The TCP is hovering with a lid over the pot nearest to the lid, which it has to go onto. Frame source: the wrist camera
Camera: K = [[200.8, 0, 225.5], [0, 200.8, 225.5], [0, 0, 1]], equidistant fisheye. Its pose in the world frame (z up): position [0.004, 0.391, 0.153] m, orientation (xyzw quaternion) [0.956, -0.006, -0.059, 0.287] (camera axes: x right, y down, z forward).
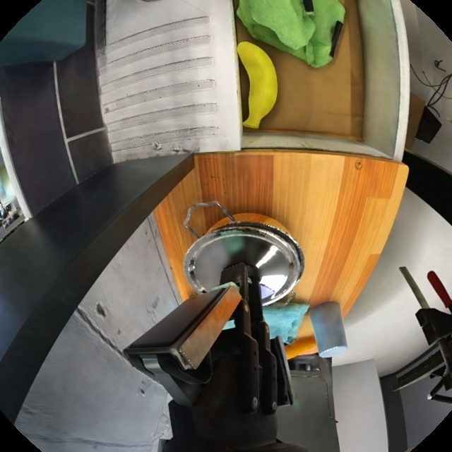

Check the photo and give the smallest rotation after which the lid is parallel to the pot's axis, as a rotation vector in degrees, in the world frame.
[0, -1, 0]
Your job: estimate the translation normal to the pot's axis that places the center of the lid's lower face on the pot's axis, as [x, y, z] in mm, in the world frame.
[5.2, 0.0, 0.0]
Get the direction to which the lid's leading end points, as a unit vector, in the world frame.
[-0.02, 0.00, -1.00]
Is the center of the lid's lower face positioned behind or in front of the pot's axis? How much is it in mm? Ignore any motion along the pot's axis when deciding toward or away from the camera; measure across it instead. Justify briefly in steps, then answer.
Leading end at x=241, y=273, pot at x=247, y=270
Gap along the axis ≈ 3.6 mm
Pushed straight on, it lands at x=241, y=270
Its miss has a component of 0.1 px away from the viewer
Scale that way ≈ 0.8 px/mm
Offset = 0.1 / 0.8 = 0.1 mm
=> 0.1 mm behind
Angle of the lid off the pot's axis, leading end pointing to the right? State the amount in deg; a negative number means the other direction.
-1
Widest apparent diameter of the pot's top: 114 px
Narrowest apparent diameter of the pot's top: 81 px
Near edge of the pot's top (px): x=250, y=221
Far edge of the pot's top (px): x=245, y=303
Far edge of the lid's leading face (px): x=240, y=302
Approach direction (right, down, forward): [0.11, -0.55, 0.83]
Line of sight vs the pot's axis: 46 degrees
